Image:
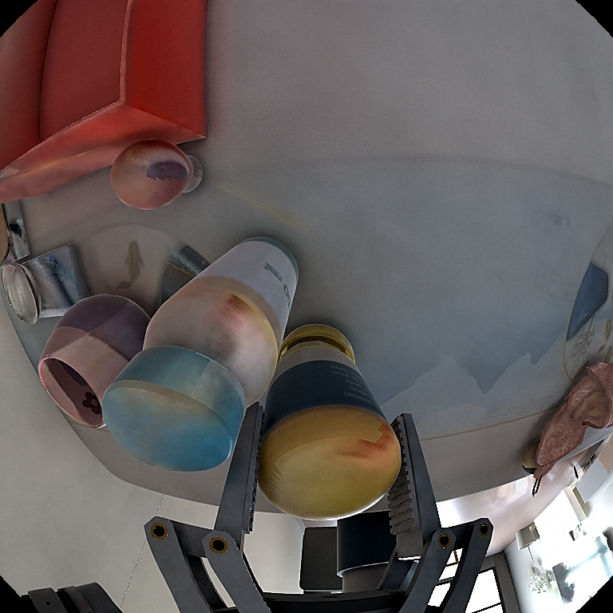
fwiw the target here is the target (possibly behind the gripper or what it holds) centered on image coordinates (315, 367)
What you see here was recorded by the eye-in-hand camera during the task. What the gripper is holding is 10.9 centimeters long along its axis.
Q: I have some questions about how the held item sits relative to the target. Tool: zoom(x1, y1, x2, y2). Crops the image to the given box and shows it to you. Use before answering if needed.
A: zoom(150, 200, 470, 520)
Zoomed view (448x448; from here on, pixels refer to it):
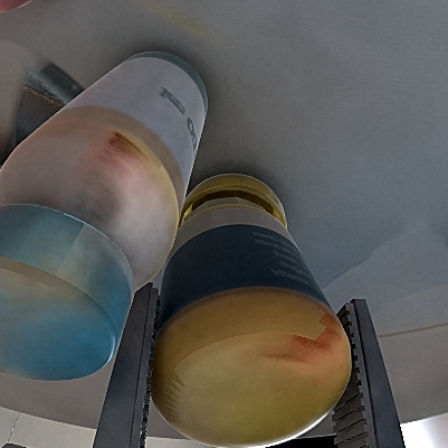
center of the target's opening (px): (231, 233)
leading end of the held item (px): (227, 245)
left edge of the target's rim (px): (180, 230)
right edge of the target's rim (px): (282, 236)
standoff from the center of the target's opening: 12.9 mm
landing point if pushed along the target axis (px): (228, 230)
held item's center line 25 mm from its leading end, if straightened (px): (225, 278)
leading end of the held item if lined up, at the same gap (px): (230, 248)
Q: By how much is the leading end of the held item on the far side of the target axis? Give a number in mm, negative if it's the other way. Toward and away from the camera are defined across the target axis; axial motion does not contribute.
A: -2.0
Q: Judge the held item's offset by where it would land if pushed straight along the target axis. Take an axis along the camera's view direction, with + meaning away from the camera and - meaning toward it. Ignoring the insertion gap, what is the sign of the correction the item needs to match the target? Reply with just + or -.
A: +
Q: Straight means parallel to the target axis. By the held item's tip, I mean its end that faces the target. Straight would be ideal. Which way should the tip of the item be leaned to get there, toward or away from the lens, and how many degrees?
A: Toward the lens, 12.7°
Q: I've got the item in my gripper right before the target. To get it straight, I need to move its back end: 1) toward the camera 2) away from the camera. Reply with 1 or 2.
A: 2
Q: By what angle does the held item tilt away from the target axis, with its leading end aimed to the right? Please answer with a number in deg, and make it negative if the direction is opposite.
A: -5.7
